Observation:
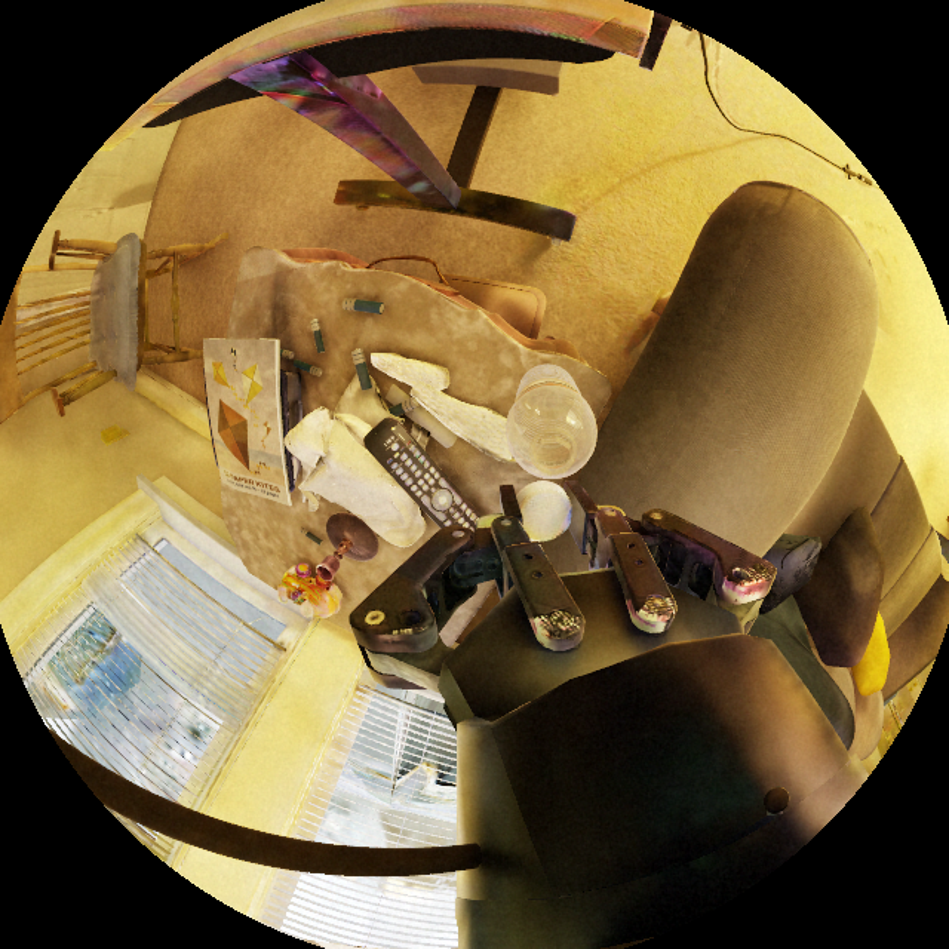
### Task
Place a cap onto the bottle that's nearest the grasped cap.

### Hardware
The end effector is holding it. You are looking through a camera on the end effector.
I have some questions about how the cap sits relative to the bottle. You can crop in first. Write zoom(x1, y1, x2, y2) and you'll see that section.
zoom(450, 400, 610, 560)
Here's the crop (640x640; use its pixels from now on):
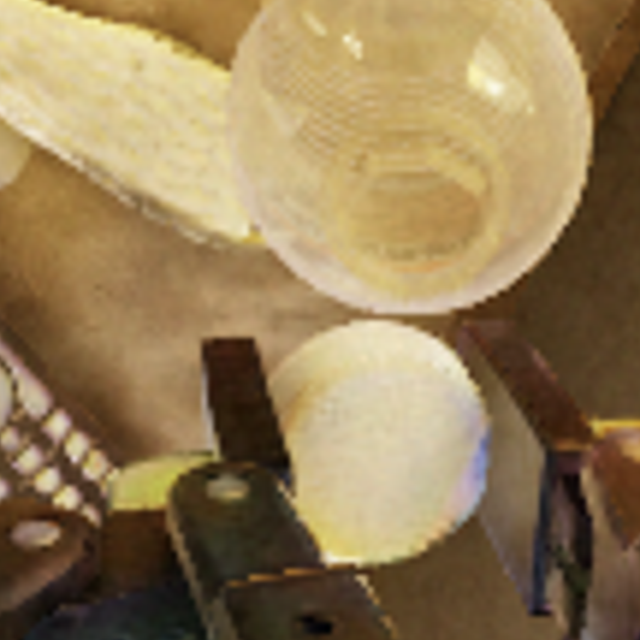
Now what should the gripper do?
Tilt the cap's back end 12° left and 5° to the far side, pivoting on its leading end. Shift the cap 7.8 mm right and 10.9 mm to the near side. Then guide it straight on.
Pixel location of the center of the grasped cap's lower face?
(365, 428)
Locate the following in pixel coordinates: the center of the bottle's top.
(417, 233)
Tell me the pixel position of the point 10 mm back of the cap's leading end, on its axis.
(380, 464)
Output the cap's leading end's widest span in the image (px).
230
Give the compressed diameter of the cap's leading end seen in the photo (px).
201
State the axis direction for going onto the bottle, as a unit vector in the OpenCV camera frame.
[0.18, -0.44, 0.88]
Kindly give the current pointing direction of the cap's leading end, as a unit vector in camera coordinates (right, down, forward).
[-0.01, -0.35, 0.94]
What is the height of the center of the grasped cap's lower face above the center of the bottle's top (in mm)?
36.0
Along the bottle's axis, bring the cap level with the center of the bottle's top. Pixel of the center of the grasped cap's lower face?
(367, 302)
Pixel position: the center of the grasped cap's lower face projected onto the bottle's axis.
(425, 350)
